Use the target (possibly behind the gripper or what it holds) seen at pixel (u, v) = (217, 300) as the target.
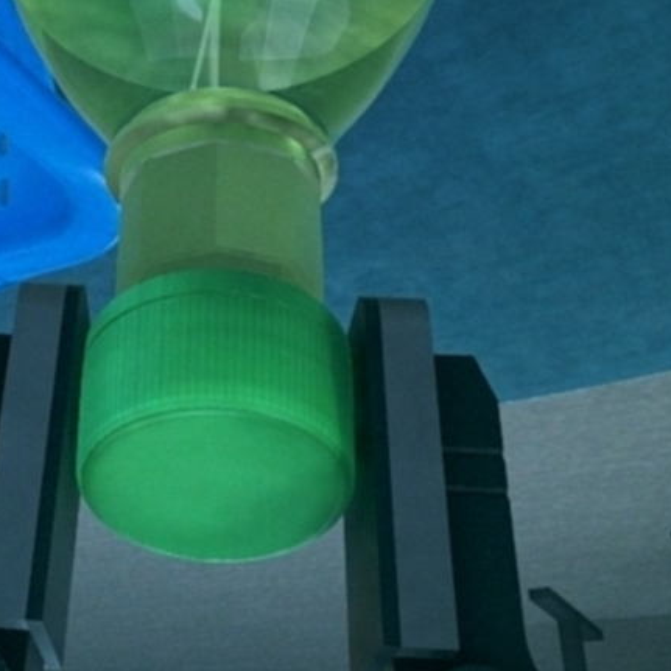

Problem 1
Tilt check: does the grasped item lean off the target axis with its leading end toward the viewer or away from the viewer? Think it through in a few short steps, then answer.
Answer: If it were straight, the grasped item would be seen about 65° from end-on
It's seen about 49° from end-on
Its tail end leans 65 - 49 = 16° toward the viewer, so its leading end points away from the viewer
Final answer: Away
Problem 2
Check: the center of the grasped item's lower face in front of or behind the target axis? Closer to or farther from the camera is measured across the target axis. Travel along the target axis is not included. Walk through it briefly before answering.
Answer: Leading end at (216, 360), target at (217, 300)
Gap along the axis ≈ 9.5 mm
Pushed straight on, it lands at (216, 288)
Its miss has a component of 11.4 px toward the viewer
Scale that way ≈ 3.96 px/mm
Offset = 11.4 / 3.96 = 2.9 mm
Final answer: In front
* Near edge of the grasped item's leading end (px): (217, 266)
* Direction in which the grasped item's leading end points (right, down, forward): [0.09, -0.70, 0.71]
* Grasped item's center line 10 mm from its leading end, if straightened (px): (215, 441)
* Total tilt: 15 deg
